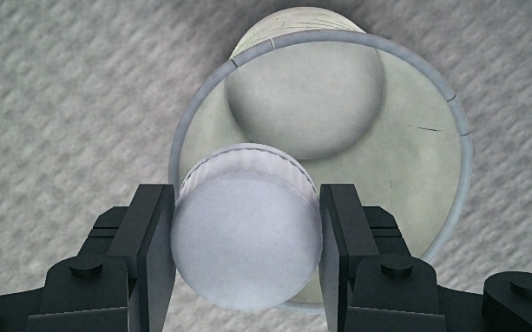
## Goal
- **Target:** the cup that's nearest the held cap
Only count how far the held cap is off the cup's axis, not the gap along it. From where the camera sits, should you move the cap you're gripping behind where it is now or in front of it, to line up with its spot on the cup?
In front

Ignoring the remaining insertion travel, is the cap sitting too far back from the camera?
Yes.

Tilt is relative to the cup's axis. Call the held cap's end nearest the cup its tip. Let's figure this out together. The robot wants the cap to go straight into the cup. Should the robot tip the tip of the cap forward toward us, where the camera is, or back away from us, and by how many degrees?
Forward toward us, 4.6 degrees.

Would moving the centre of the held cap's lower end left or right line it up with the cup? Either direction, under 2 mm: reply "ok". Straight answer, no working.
right

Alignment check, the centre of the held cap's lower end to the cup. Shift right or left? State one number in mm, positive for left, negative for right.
-17.7

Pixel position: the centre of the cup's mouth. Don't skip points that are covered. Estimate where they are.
[323, 182]

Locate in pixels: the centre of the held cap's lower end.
[248, 210]

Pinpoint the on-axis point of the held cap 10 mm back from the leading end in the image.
[247, 228]

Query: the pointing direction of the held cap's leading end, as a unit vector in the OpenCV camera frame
[0.00, -0.27, 0.96]

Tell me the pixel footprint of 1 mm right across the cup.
4.2

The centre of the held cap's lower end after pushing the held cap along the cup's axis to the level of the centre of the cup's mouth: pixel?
[249, 190]
